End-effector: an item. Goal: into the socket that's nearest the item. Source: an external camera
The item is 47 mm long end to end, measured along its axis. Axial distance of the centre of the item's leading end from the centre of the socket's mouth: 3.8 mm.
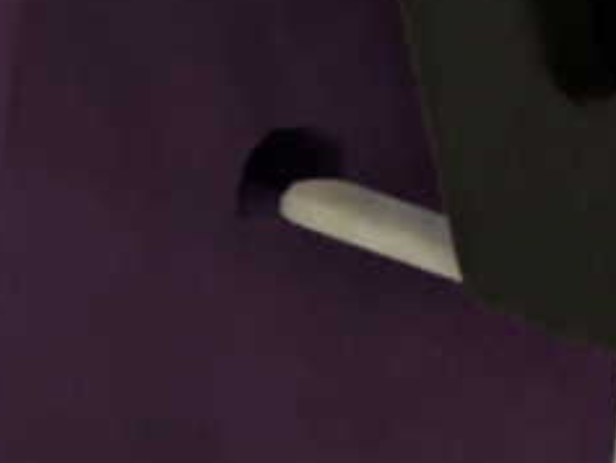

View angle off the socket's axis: 50.8°
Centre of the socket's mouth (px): (293, 170)
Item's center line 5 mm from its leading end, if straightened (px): (354, 207)

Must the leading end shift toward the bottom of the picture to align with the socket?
No
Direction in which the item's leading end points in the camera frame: [-0.82, -0.29, 0.50]

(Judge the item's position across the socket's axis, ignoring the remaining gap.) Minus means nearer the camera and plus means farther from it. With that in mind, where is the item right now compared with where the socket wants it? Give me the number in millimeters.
-4.3 mm

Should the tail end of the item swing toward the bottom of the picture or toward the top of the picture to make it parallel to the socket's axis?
Up

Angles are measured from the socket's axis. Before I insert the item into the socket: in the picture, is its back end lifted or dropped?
Dropped
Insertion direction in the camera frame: [-0.75, -0.22, 0.62]

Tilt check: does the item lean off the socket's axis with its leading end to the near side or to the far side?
Near side

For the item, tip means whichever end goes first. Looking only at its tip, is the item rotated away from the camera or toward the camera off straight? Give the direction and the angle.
Toward the camera, 8.7°
